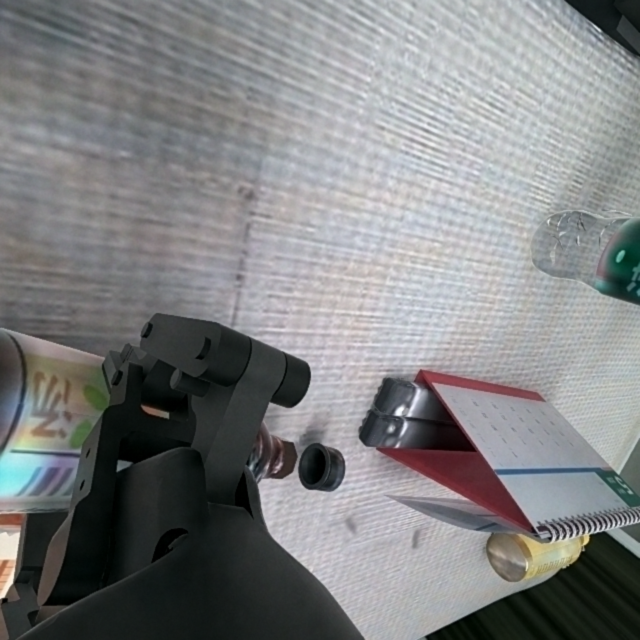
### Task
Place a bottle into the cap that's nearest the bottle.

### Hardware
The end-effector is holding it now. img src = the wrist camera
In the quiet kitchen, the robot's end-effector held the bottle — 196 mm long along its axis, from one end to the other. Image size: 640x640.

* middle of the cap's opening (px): [313, 465]
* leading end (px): [282, 458]
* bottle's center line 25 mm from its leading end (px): [254, 454]
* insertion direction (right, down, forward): [0.71, 0.38, 0.59]
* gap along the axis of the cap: 29.2 mm
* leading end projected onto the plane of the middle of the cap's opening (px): [315, 465]
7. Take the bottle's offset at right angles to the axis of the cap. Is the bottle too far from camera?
No
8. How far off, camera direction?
1.8 mm too close to the camera.
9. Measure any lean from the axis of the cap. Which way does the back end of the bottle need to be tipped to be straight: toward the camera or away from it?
The back end needs to be tipped away from the camera.
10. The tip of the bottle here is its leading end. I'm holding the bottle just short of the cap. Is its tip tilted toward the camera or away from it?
Away from the camera.
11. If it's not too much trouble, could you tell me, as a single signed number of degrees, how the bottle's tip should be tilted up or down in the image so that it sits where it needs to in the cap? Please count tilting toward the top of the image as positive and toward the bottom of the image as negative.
-3°
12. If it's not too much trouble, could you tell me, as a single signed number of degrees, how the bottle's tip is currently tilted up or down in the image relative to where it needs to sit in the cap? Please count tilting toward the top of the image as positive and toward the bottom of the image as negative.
+3°
